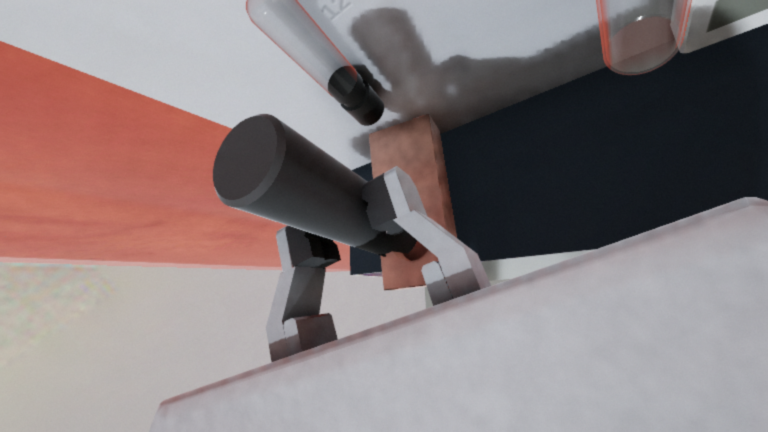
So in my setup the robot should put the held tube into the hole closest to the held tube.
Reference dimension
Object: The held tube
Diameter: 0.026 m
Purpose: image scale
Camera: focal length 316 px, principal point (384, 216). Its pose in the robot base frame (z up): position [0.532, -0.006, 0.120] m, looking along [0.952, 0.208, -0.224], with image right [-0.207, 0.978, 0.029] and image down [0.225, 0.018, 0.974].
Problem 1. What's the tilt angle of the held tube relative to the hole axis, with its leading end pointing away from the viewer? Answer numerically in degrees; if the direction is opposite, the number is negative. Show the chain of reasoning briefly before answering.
If it were straight, the held tube would be seen about 25° from end-on
It's seen about 29° from end-on
Its back end leans 29 - 25 = 4° away from the viewer, so its leading end points toward the viewer
So: -4

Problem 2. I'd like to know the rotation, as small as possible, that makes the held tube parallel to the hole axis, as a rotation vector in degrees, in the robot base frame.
[-3, 3, -2]

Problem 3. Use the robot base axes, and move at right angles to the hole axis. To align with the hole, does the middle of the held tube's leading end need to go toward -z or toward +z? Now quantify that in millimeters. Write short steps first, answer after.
Move toward the bottom of the picture ≈ 0.2 mm, along [0.24, -0.32, 0.92]
Move away from the viewer ≈ 8.3 mm, along [0.56, -0.73, -0.40]
z: 0.2 × 0.92 + 8.3 × -0.4 = -3.1 mm
So: -z, 3.1 mm

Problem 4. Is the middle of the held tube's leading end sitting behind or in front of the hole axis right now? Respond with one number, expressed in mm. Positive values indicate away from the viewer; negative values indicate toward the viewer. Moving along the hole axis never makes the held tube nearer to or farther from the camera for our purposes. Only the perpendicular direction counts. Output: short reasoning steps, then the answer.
Leading end at (394, 232), hole at (409, 238)
Gap along the axis ≈ 41.7 mm
Pushed straight in, it lands at (421, 242)
Its miss has a component of 12.6 px toward the viewer
Scale that way ≈ 1.52 px/mm
Offset = 12.6 / 1.52 = 8.3 mm
So: -8.3

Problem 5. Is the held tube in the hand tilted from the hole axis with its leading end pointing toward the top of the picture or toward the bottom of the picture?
down

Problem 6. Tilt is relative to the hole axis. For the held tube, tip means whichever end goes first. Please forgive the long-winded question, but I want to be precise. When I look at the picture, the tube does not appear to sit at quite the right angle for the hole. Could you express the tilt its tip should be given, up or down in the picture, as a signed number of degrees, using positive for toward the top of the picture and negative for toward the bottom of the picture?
+3°

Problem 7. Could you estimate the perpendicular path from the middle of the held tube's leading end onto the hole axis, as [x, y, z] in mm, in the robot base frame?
[4.7, -6.1, -3.1]

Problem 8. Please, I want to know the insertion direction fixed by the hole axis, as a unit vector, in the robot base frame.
[0.79, 0.61, 0.00]

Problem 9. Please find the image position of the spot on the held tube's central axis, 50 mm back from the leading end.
(335, 202)

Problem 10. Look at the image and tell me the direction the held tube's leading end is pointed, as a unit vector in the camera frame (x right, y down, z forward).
[0.46, 0.26, 0.85]

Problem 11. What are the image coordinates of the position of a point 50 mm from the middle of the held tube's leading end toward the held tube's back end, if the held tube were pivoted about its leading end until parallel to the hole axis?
(338, 212)
